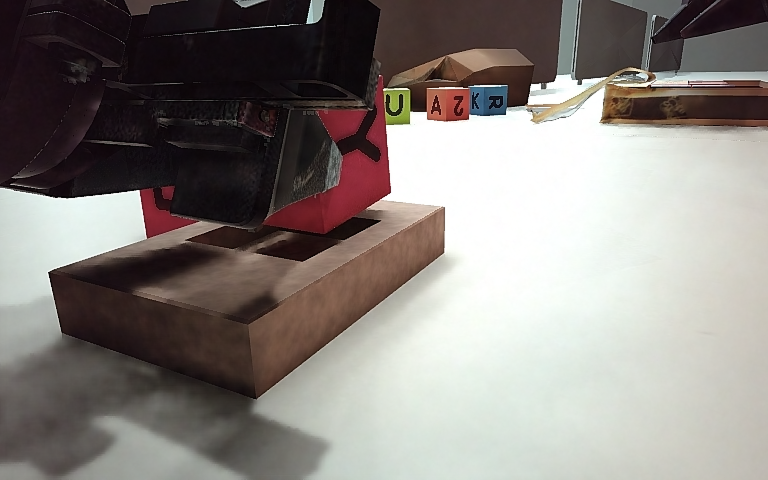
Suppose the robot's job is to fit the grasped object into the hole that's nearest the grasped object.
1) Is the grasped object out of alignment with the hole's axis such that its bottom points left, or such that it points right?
right
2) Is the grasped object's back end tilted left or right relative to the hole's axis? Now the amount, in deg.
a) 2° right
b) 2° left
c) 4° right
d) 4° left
d
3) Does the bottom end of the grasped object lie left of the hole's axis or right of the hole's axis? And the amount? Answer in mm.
right, 10.3 mm
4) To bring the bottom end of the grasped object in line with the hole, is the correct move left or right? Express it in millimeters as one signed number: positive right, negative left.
-10.3
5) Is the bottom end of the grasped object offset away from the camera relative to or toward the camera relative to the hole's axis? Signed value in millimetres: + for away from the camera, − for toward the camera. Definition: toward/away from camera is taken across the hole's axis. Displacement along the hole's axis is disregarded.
+15.4
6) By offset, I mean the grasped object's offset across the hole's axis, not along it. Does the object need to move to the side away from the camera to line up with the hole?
No
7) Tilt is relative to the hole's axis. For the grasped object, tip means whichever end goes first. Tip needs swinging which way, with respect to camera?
Toward the camera.
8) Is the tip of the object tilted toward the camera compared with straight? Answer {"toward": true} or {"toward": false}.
{"toward": false}
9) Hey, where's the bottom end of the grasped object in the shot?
(311, 205)
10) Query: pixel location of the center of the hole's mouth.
(287, 229)
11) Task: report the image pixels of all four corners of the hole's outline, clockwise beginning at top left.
(183, 240), (277, 207), (382, 220), (302, 261)
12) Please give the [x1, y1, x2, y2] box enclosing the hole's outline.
[183, 207, 382, 261]
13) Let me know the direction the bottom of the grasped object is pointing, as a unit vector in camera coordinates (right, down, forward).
[0.08, 0.92, 0.39]
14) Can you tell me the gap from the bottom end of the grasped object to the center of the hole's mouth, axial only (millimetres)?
5.6 mm
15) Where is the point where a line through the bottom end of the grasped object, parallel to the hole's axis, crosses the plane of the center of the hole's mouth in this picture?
(312, 218)
